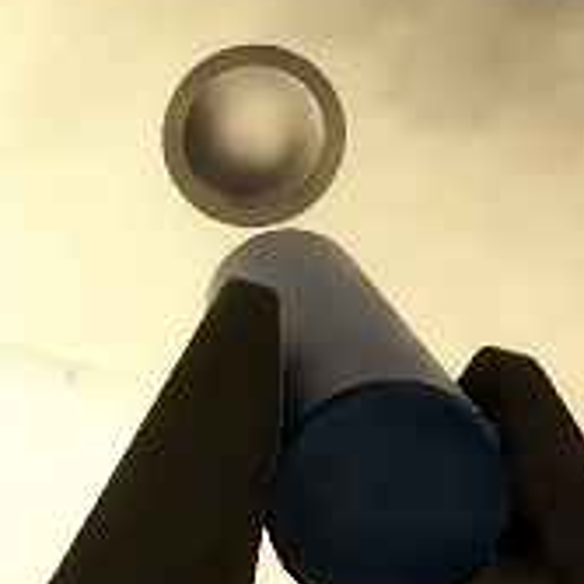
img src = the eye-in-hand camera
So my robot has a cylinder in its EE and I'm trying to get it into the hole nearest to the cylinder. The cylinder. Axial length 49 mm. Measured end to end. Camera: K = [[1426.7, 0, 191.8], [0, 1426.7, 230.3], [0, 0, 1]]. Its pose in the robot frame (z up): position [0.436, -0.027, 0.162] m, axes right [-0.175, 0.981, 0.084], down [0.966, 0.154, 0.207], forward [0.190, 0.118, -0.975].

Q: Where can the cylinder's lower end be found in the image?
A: (286, 308)
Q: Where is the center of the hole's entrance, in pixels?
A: (254, 137)
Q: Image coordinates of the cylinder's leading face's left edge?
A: (203, 310)
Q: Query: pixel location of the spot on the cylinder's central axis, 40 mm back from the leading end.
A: (363, 452)
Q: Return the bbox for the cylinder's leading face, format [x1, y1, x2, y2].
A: [204, 227, 367, 387]
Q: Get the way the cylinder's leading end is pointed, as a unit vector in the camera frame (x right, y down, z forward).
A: [-0.07, -0.20, 0.98]
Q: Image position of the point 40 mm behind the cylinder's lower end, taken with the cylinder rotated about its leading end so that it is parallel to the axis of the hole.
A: (371, 457)
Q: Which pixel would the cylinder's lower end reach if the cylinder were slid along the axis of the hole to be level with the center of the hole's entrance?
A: (243, 233)
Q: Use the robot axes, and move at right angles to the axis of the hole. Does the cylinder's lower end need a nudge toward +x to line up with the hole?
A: no
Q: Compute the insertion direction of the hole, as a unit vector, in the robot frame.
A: [0.00, 0.00, -1.00]
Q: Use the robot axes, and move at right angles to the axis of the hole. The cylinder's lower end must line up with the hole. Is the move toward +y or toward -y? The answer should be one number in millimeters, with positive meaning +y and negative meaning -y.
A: -1
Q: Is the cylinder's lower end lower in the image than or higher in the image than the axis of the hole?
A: lower
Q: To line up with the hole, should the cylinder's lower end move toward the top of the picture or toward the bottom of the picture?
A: up
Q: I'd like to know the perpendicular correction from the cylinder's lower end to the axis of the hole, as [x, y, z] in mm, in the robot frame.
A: [-11.7, -0.8, 0.0]
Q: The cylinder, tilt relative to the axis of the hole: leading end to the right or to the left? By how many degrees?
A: right, 1°
